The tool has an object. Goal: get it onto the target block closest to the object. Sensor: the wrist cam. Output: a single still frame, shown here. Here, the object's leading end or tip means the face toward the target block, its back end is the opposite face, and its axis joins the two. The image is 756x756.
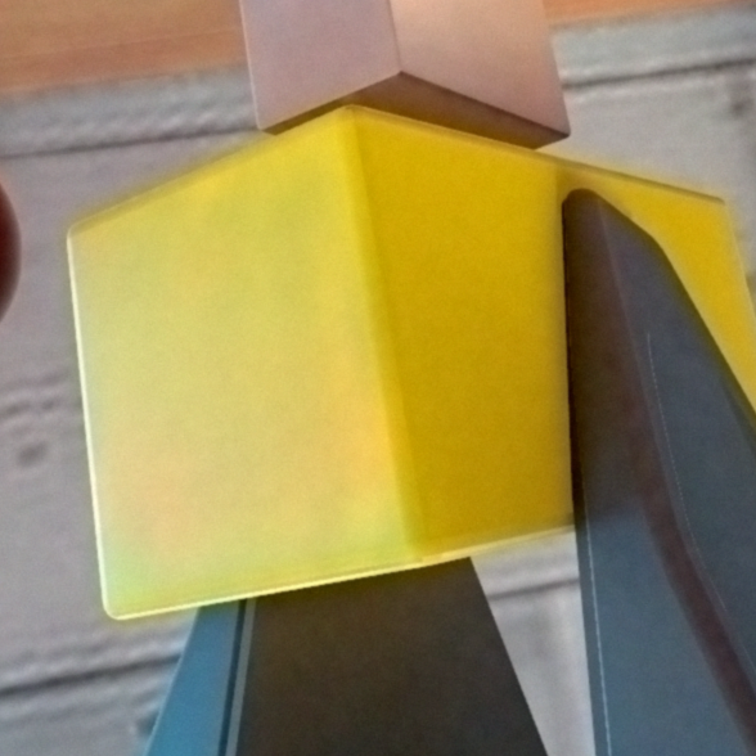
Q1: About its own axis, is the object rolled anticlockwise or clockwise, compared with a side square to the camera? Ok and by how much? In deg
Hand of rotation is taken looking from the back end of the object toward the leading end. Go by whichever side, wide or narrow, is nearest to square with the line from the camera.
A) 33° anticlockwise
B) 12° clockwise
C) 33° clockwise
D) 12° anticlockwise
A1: A
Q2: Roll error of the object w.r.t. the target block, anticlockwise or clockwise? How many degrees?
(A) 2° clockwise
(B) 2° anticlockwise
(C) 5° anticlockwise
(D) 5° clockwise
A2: B
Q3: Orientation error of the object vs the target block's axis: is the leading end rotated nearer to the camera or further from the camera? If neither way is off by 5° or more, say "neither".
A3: neither
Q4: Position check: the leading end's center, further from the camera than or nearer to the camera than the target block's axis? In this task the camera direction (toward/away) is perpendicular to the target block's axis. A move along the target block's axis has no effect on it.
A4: nearer
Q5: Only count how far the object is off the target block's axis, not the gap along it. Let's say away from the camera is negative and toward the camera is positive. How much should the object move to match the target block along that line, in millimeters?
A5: -1.5 mm
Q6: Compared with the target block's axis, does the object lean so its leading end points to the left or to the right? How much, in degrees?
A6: 0°
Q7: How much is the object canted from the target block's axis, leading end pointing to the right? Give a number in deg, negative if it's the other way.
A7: 0
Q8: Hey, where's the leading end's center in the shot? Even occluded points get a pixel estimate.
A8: [442, 207]
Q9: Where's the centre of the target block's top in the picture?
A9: [430, 135]
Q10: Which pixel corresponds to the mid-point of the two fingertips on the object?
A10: [468, 266]
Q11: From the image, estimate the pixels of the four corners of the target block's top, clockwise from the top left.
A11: [256, 134], [405, 72], [580, 136], [449, 182]
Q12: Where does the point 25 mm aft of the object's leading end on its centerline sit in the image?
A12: [498, 499]
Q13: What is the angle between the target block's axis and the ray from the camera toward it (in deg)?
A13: 72°
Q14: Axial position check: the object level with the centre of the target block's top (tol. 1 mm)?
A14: no
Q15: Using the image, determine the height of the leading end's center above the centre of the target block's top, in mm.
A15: 7.3 mm
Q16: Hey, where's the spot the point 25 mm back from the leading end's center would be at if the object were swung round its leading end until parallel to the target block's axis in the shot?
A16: [496, 499]
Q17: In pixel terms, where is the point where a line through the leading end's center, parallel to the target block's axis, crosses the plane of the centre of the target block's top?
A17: [428, 130]
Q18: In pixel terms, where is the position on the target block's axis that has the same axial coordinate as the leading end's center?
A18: [444, 211]
